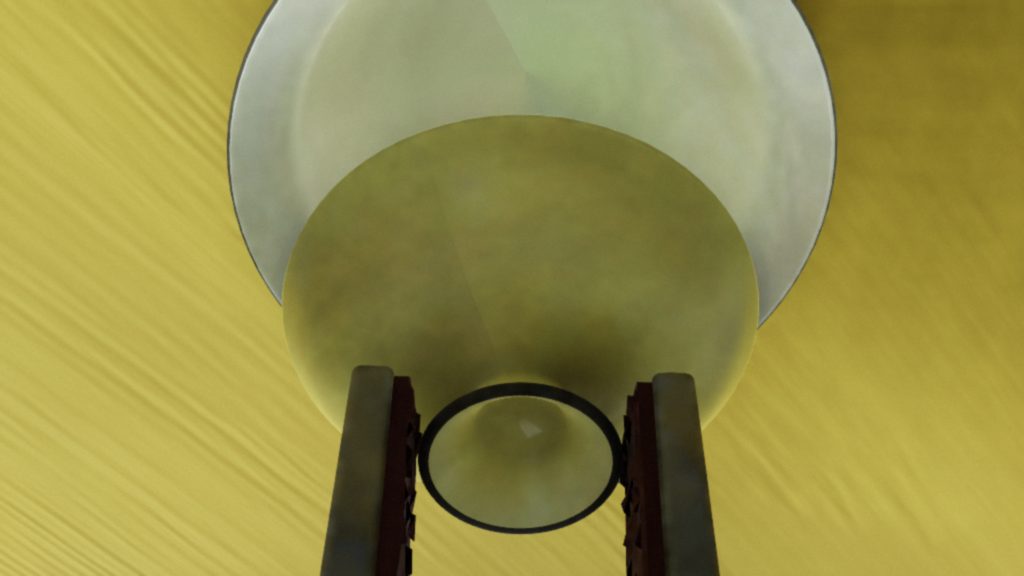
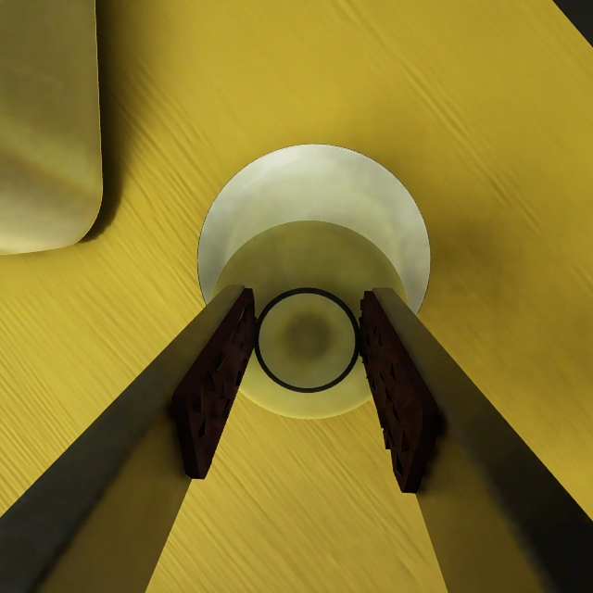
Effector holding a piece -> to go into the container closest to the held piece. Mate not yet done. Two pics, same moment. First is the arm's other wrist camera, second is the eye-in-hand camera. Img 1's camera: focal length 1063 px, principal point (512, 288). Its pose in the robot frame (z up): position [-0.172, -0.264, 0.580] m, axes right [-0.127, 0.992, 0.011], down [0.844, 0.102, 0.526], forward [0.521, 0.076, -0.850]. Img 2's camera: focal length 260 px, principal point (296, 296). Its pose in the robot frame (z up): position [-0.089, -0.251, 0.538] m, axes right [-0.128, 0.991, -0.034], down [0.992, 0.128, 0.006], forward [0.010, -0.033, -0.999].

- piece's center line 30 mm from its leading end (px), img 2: (306, 340)
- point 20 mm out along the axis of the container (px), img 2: (313, 252)
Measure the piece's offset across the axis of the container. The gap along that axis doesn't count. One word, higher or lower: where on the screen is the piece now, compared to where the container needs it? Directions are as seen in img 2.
lower
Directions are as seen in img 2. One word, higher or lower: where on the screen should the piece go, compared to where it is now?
higher
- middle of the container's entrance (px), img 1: (532, 187)
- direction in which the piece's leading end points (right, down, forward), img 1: [0.00, -0.58, 0.82]
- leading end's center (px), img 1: (520, 325)
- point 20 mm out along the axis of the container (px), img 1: (536, 254)
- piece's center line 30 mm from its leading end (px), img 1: (520, 459)
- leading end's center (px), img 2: (307, 321)
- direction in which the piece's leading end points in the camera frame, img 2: [0.05, -0.07, 1.00]
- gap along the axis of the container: 2.4 mm
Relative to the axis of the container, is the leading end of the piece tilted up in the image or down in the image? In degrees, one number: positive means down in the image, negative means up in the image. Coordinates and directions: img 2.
-4
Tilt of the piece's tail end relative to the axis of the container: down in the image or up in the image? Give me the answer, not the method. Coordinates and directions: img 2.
down
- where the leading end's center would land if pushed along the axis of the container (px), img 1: (519, 317)
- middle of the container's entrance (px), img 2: (312, 260)
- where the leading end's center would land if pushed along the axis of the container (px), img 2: (307, 320)
